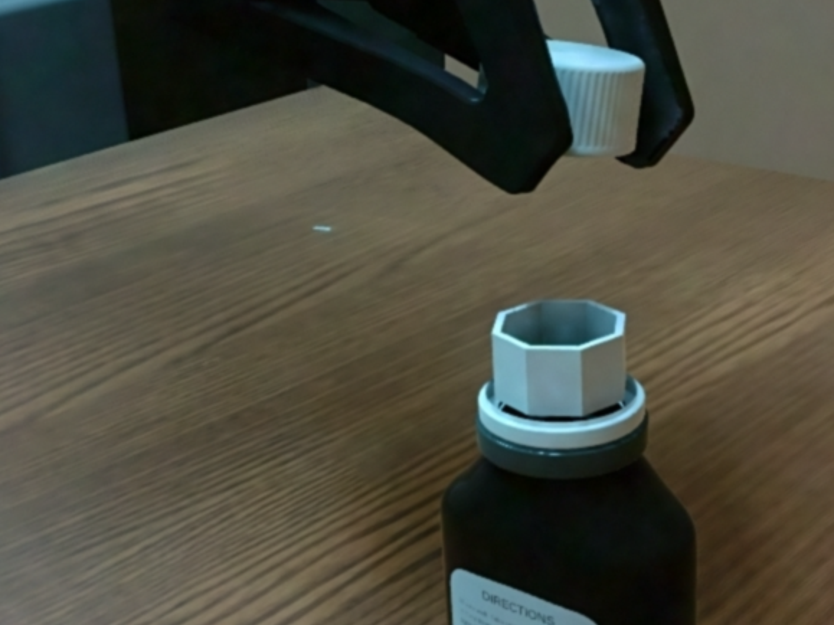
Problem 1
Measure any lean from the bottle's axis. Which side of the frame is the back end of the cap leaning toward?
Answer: Right

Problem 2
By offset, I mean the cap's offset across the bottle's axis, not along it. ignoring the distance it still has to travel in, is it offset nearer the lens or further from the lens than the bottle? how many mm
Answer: further from the lens, 18 mm

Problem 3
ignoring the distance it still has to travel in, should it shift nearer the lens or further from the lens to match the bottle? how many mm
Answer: nearer the lens, 18 mm

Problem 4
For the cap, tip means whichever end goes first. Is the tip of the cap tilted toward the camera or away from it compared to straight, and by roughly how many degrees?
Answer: Toward the camera, 5°

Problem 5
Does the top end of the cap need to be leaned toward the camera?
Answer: Yes

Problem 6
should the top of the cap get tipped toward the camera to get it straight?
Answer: yes
